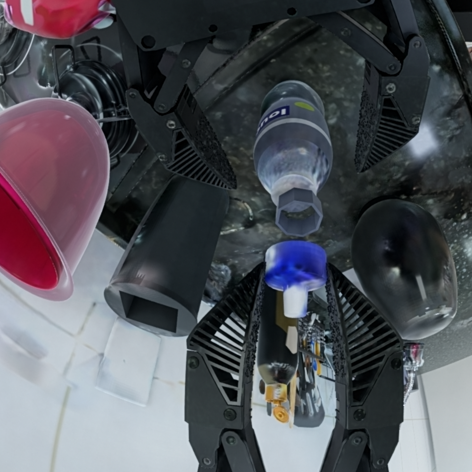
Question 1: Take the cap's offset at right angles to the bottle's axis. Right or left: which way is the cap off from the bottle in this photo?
It's off to the left.
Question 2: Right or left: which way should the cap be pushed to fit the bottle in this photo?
It should be pushed to the right.
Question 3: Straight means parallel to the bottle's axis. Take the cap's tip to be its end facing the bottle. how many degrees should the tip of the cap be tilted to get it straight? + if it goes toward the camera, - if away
-16°
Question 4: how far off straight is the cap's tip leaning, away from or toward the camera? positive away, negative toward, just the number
-16°
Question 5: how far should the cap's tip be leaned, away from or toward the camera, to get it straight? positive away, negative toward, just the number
+16°
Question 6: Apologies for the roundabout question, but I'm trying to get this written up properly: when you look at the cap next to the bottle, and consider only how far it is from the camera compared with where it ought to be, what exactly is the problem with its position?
It's too far from the camera
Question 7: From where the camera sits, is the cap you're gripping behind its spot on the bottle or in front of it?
Behind
